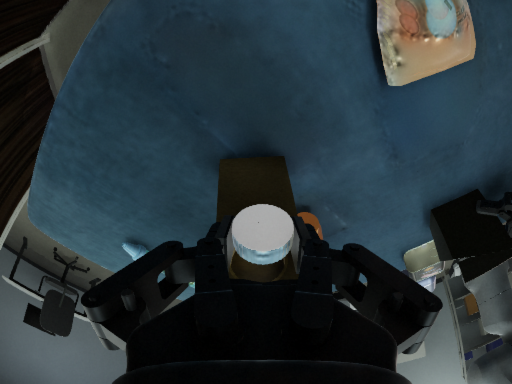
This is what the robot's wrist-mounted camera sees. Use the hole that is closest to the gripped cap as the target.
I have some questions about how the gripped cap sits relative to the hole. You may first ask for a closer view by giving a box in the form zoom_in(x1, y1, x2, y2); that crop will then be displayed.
zoom_in(200, 190, 330, 320)
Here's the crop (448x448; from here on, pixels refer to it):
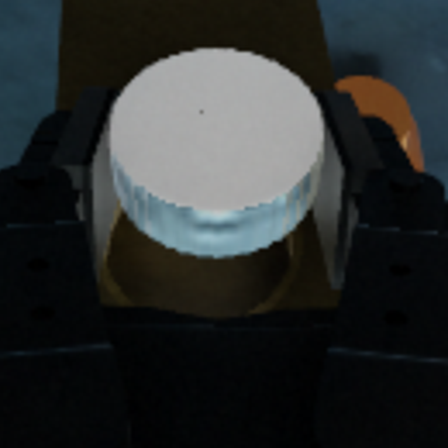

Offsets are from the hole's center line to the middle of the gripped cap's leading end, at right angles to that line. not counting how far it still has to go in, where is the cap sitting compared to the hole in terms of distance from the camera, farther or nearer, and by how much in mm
farther, 4.2 mm

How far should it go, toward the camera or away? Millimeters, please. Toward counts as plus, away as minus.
+4.2 mm

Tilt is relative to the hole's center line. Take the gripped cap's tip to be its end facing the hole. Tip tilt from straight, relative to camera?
7° toward the camera.
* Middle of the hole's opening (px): (198,236)
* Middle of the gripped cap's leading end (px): (216,169)
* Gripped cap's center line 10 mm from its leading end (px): (216,136)
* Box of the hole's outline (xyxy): [103, 156, 292, 325]
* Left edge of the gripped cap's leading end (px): (113,168)
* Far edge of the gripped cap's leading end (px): (215,93)
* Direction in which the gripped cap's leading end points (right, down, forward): [0.01, 0.74, 0.67]
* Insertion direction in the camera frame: [0.01, 0.66, 0.75]
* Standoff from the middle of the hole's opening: 21.2 mm
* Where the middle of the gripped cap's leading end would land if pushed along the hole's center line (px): (214,218)
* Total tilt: 7°
